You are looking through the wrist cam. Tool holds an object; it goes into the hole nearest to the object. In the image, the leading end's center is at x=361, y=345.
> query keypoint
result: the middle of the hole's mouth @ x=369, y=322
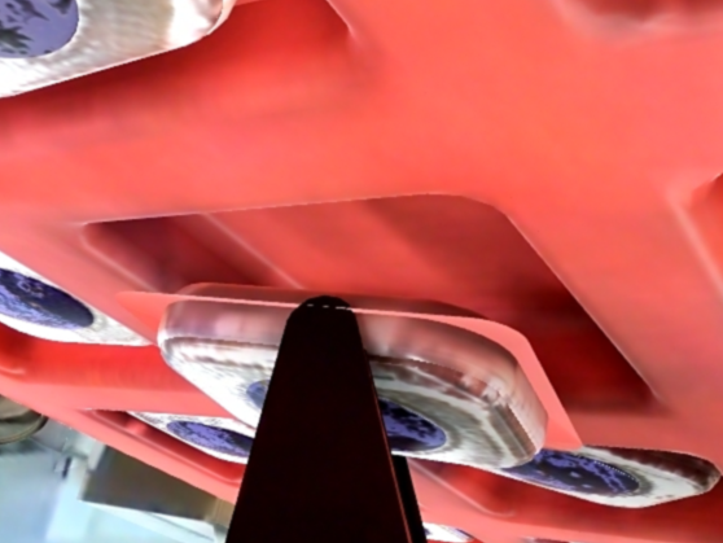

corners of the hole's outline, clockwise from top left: x=50, y=227, x=484, y=193, x=675, y=414, x=307, y=393
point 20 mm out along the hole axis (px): x=333, y=480
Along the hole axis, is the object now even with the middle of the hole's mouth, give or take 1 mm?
yes
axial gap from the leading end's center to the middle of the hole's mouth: 0.8 mm
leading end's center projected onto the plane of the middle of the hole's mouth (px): x=363, y=339
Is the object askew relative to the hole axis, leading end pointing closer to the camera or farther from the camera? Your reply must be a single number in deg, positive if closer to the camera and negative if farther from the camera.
-1
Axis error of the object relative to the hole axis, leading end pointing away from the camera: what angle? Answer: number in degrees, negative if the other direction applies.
1
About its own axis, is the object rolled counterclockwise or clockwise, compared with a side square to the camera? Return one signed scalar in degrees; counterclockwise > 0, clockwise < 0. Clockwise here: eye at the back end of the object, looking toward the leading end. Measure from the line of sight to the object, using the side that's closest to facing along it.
24
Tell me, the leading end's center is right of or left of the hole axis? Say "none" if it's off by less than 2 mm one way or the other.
none
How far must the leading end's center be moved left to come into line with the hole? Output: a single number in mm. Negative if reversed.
-0.3
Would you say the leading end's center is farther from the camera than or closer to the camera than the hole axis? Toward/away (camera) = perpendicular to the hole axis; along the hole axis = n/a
farther
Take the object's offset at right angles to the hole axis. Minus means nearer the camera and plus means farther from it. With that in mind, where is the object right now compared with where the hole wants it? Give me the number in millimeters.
+6.7 mm
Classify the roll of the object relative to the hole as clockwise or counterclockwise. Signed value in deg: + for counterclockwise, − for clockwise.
-11
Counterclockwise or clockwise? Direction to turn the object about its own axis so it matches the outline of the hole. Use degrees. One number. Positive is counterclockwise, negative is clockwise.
11
